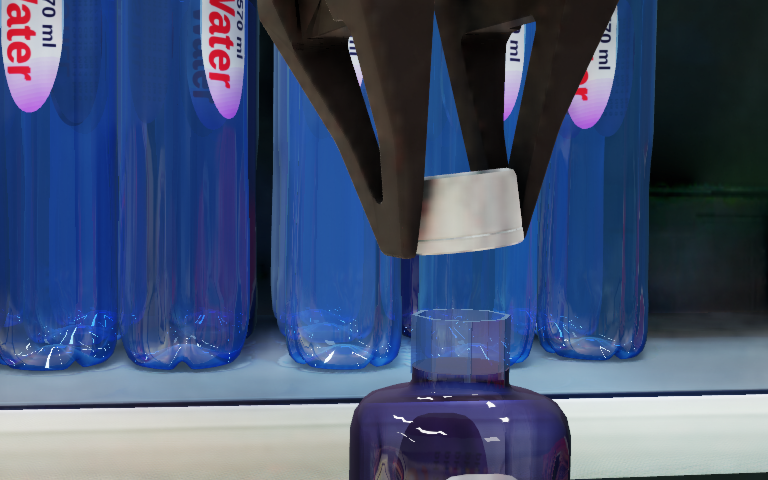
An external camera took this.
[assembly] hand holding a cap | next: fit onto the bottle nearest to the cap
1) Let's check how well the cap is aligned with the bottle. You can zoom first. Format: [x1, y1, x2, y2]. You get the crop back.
[350, 130, 590, 370]
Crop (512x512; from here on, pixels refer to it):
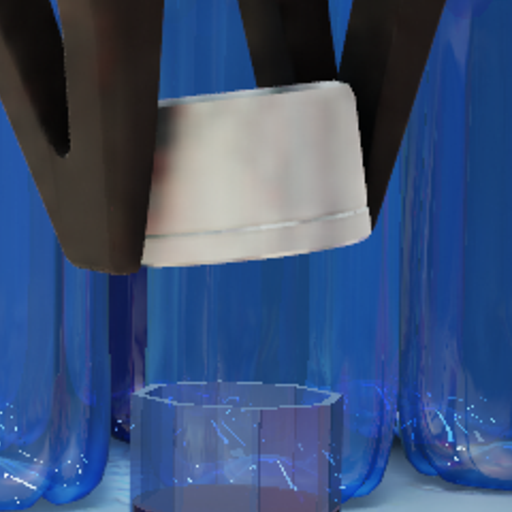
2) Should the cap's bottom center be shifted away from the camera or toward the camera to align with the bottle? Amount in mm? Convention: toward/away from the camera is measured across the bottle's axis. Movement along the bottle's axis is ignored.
toward, 0.3 mm
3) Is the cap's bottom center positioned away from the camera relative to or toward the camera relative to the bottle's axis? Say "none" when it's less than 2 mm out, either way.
none
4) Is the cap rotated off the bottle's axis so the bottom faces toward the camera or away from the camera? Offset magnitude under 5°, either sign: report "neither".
neither
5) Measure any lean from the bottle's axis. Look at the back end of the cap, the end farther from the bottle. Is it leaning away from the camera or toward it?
Toward it
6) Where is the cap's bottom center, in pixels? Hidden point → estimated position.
(242, 249)
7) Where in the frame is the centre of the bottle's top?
(237, 394)
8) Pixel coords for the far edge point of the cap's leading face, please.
(241, 238)
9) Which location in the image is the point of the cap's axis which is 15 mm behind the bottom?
(229, 129)
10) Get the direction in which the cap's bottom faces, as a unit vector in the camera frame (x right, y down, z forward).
[0.11, 0.99, 0.07]
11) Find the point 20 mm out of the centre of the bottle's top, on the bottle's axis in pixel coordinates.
(240, 234)
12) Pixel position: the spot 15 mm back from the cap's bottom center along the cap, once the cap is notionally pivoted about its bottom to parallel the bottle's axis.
(244, 129)
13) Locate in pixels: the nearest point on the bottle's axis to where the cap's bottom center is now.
(240, 249)
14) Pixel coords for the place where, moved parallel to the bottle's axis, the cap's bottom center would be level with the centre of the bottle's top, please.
(239, 393)
